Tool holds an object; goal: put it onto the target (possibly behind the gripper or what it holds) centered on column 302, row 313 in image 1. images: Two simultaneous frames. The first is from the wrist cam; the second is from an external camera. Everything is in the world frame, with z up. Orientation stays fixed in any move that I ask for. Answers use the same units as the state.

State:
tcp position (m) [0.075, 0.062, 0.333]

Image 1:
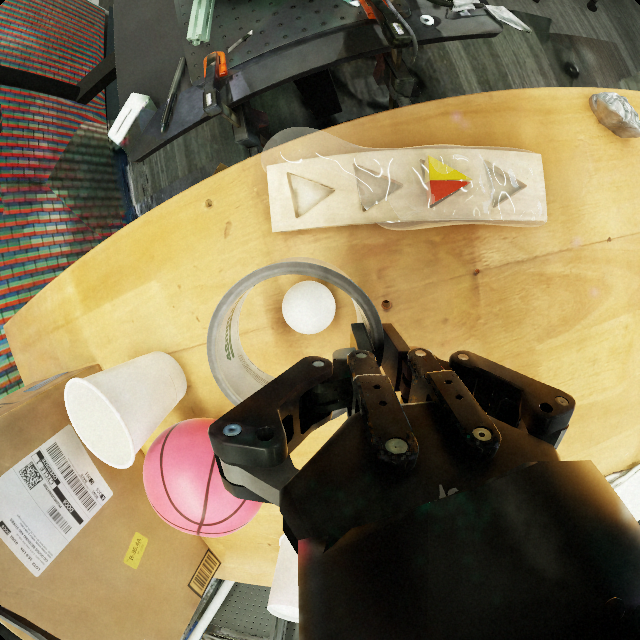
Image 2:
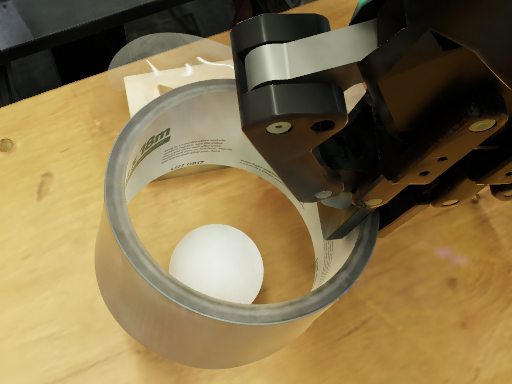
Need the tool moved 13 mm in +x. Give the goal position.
[0.088, 0.062, 0.333]
